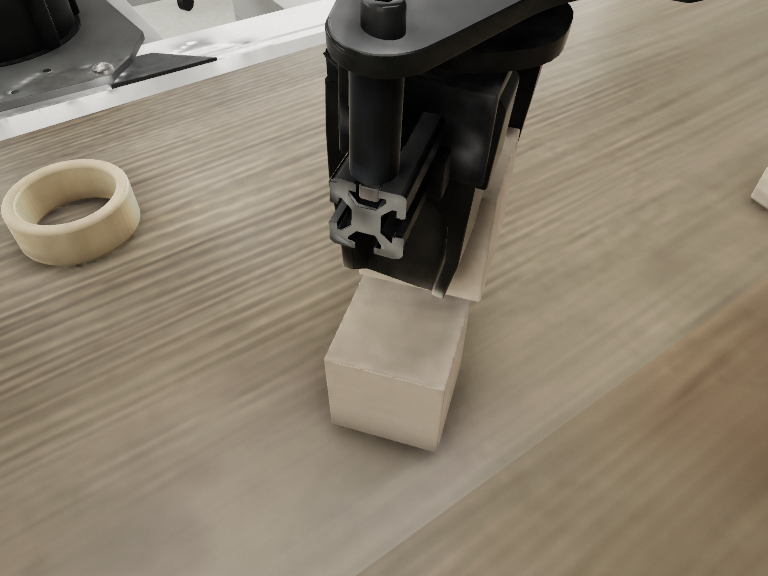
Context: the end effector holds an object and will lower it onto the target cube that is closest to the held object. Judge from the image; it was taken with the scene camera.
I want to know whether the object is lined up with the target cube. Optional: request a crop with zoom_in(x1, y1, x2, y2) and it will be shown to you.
zoom_in(220, 150, 580, 510)
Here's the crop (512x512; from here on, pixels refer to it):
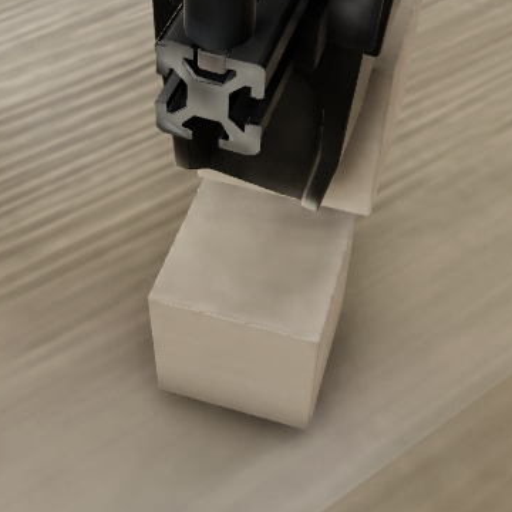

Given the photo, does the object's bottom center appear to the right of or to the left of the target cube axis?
right

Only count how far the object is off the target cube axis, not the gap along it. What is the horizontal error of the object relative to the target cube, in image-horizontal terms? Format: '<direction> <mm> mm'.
right 6.9 mm

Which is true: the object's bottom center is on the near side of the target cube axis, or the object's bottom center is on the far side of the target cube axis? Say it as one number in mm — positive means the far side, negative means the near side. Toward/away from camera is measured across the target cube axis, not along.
15.9

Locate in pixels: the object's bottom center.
(304, 139)

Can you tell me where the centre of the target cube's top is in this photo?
(256, 252)

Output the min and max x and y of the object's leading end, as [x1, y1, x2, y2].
[197, 73, 402, 218]

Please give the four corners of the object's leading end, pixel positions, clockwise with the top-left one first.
(249, 73), (402, 105), (369, 218), (197, 177)

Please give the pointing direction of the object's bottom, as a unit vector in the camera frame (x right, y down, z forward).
[0.00, 0.69, 0.72]

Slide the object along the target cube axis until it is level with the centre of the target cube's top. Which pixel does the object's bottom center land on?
(300, 186)

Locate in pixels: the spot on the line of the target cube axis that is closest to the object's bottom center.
(258, 206)
